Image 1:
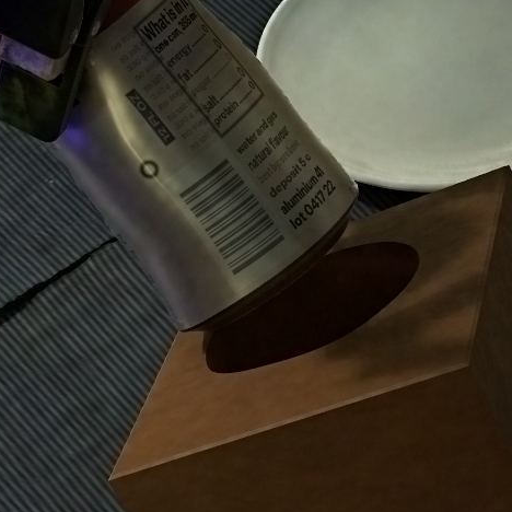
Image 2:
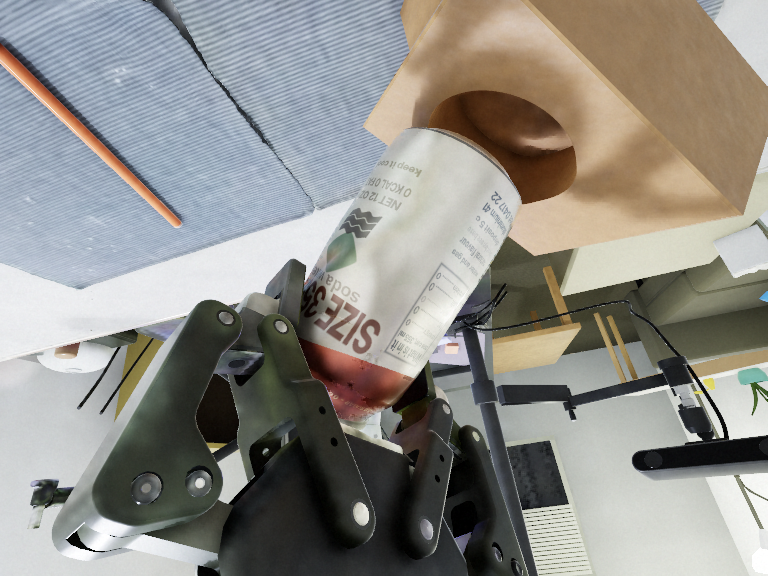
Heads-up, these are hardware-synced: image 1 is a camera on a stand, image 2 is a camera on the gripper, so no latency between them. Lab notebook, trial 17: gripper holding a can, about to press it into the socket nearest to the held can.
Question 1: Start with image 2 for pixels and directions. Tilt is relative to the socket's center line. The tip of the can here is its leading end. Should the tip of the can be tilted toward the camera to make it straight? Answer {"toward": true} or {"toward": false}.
{"toward": false}
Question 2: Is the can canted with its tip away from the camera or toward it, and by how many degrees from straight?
Tip toward the camera, 10.9°
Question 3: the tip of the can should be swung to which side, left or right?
left
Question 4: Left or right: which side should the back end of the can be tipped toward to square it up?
Right
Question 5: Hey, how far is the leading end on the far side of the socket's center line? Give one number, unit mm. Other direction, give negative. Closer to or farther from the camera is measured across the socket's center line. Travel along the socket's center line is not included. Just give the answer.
3.8
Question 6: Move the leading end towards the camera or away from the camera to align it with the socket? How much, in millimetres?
Towards, 3.8 mm
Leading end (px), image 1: [276, 274]
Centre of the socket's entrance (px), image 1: [307, 306]
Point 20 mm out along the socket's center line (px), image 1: [278, 249]
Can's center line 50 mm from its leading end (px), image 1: [174, 144]
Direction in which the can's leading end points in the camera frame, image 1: [0.63, 0.76, 0.15]
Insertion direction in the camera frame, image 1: [0.47, 0.83, 0.29]
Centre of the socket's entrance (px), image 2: [497, 157]
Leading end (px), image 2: [465, 168]
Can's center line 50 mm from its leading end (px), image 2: [405, 258]
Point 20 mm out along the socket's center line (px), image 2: [479, 192]
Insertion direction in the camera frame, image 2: [0.46, -0.86, 0.22]
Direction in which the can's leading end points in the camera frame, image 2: [0.56, -0.83, 0.03]
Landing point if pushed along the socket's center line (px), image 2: [474, 152]
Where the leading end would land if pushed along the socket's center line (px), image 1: [290, 301]
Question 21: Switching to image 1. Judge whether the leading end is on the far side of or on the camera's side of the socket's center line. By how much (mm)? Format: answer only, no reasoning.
Far side, 10.3 mm
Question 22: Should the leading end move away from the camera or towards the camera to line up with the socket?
Towards
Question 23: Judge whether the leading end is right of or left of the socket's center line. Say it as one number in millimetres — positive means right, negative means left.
-3.9
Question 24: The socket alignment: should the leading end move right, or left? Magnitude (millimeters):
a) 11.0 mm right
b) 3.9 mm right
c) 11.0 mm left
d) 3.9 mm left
b
